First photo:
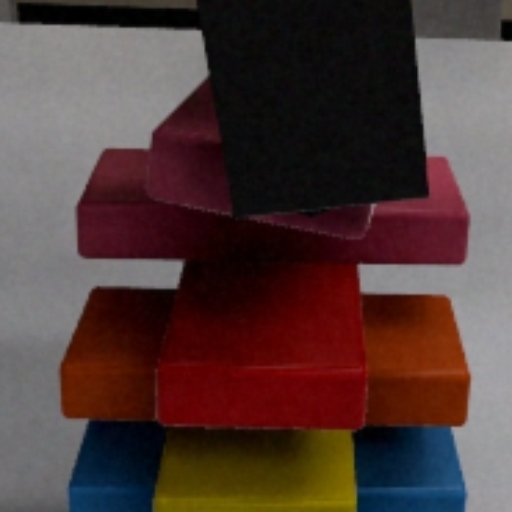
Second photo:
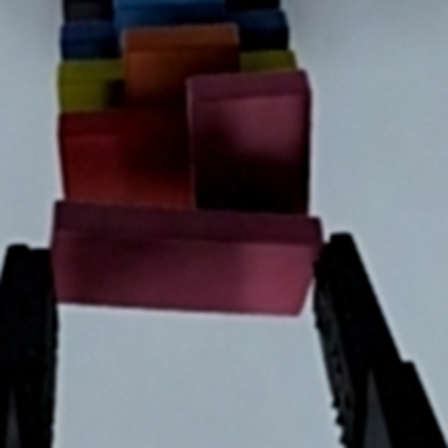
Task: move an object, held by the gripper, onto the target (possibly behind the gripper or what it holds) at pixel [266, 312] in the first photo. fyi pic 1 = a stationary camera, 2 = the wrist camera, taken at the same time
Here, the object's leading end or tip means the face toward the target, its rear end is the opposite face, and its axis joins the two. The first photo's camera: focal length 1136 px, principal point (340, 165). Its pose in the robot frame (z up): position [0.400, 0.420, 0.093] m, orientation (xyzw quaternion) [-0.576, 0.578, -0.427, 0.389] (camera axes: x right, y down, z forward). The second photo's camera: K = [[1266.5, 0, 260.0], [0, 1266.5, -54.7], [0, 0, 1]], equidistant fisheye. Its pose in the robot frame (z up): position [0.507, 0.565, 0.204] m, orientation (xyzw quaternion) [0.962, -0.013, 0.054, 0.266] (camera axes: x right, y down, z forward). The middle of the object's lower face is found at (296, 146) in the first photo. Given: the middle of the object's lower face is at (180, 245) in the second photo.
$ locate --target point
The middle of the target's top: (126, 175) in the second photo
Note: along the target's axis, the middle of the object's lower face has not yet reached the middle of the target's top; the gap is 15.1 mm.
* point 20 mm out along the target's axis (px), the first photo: (270, 124)
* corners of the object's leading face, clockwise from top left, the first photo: (250, 77), (408, 106), (363, 245), (141, 200)
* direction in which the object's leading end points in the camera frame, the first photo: [-0.15, 0.93, 0.34]
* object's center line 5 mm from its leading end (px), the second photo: (182, 269)
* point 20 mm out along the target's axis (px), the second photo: (130, 258)
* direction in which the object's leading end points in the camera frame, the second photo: [-0.09, -0.60, 0.79]
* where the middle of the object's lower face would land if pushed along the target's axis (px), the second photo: (175, 184)
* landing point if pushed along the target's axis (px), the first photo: (292, 278)
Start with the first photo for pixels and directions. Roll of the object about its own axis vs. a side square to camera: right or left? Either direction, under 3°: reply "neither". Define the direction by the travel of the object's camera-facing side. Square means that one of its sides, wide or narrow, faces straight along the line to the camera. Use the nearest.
left
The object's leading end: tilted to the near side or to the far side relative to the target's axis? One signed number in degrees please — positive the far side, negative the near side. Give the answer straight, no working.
+1
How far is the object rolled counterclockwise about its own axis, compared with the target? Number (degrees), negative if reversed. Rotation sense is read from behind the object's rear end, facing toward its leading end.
-9
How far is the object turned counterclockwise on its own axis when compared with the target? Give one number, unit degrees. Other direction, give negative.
-9
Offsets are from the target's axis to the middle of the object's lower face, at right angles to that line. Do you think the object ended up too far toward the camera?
No
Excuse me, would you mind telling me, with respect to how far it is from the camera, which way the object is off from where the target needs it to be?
Too far from the camera
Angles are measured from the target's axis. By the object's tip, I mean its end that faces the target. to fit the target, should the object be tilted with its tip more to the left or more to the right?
right
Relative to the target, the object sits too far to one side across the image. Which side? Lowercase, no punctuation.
right
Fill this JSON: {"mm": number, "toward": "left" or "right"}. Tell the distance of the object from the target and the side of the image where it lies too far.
{"mm": 2.6, "toward": "right"}
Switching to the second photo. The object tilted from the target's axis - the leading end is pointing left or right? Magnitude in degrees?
1° right
